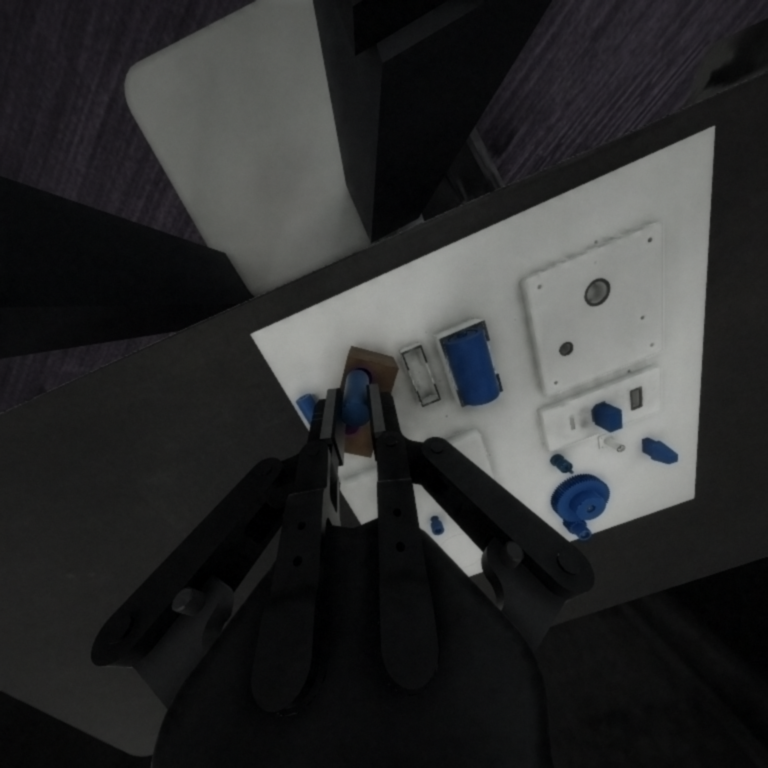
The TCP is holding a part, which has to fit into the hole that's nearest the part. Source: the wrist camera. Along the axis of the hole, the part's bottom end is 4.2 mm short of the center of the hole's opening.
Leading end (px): (357, 379)
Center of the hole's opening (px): (361, 378)
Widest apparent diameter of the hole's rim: 23 px
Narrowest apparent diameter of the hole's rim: 22 px
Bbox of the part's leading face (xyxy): [346, 369, 368, 389]
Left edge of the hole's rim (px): (349, 377)
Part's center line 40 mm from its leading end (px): (356, 406)
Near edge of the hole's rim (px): (362, 367)
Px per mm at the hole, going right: 1.4
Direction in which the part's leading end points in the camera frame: [-0.08, -0.40, 0.91]
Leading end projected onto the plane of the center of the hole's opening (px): (357, 378)

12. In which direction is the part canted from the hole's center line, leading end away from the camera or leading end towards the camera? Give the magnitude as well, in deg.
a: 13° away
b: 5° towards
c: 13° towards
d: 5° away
b

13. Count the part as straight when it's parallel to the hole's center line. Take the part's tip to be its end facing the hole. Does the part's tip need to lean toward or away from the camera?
It needs to lean away from the camera.
